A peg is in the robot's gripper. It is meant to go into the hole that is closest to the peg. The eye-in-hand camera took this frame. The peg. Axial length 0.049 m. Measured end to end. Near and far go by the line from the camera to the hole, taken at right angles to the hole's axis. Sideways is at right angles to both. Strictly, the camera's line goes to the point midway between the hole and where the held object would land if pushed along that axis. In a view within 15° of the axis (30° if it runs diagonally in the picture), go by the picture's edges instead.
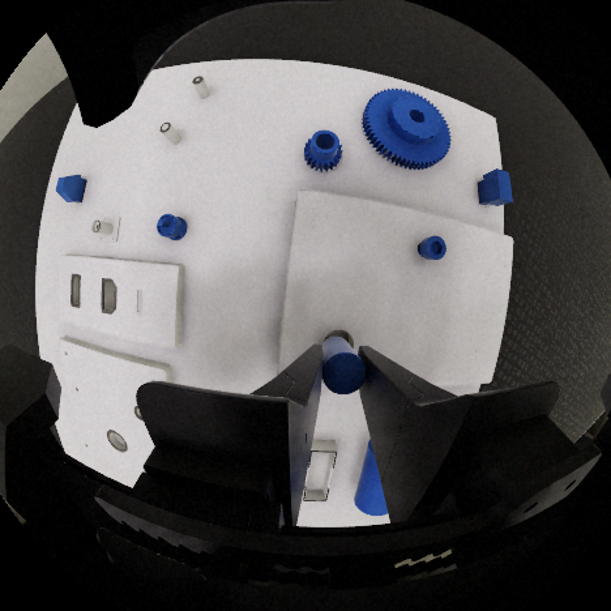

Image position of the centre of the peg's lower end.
(335, 350)
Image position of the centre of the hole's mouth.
(338, 345)
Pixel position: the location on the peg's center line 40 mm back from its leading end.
(342, 368)
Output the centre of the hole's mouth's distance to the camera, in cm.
14.3 cm
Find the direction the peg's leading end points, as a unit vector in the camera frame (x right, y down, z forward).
[0.00, 0.05, 1.00]
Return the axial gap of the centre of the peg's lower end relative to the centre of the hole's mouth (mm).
2 mm
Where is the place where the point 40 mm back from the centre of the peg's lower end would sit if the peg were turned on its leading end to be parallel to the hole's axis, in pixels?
(349, 379)
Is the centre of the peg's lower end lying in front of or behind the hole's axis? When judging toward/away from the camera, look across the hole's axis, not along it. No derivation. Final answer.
behind
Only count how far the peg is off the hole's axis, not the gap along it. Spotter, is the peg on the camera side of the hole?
No
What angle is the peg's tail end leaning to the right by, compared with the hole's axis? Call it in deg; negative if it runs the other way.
-1
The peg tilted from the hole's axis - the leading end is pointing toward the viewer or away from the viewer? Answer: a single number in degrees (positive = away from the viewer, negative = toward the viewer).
8
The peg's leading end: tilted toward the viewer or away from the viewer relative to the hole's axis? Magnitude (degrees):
away, 8°
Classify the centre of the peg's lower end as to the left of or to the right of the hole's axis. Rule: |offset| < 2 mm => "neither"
left
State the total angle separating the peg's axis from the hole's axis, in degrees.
8°
